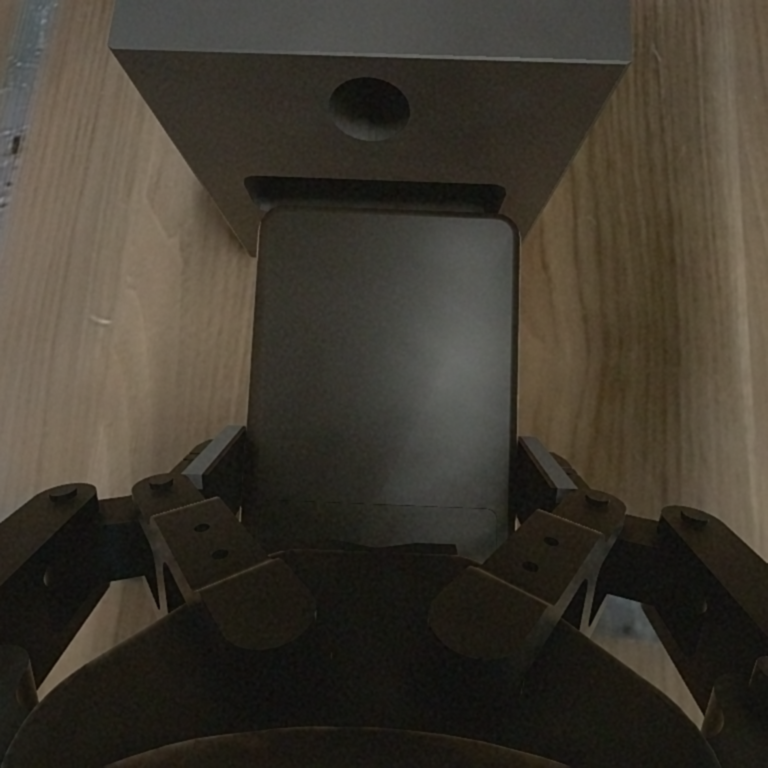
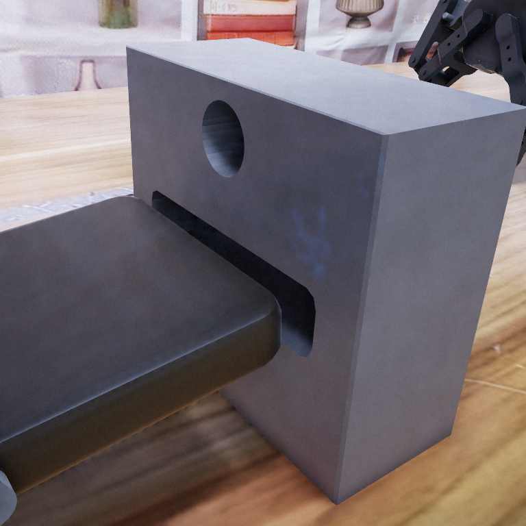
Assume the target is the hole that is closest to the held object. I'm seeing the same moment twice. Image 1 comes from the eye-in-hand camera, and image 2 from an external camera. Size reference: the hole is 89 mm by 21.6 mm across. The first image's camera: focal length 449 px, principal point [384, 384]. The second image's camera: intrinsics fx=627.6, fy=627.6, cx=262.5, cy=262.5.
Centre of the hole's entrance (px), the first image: [374, 199]
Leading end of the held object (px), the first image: [390, 215]
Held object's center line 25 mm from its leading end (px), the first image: [387, 289]
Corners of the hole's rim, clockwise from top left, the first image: [238, 175], [510, 185], [495, 220], [257, 211]
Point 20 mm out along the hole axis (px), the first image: [371, 252]
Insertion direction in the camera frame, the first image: [0.05, -0.98, 0.18]
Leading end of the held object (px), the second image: [203, 260]
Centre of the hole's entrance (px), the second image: [220, 263]
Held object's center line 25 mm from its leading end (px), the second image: [125, 290]
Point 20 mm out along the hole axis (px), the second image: [163, 280]
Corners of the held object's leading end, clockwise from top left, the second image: [138, 193], [285, 297], [285, 345], [143, 233]
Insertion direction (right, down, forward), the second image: [0.80, -0.24, 0.55]
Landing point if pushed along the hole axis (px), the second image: [231, 252]
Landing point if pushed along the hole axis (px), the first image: [392, 188]
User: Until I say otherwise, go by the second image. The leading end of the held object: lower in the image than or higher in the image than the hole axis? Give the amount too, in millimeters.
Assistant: 2.4 mm higher
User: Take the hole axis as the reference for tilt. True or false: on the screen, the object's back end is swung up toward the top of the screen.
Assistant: False
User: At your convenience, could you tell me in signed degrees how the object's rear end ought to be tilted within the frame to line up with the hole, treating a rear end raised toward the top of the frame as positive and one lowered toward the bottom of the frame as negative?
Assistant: +5°
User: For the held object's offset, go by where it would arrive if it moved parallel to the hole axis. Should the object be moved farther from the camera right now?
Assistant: Yes
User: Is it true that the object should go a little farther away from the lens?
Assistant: Yes
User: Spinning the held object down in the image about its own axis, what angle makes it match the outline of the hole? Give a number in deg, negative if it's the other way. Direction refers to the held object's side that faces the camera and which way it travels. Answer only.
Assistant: -1
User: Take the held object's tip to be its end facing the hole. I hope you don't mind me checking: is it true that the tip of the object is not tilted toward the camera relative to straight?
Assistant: No
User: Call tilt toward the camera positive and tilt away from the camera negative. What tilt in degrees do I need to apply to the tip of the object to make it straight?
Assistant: -3°
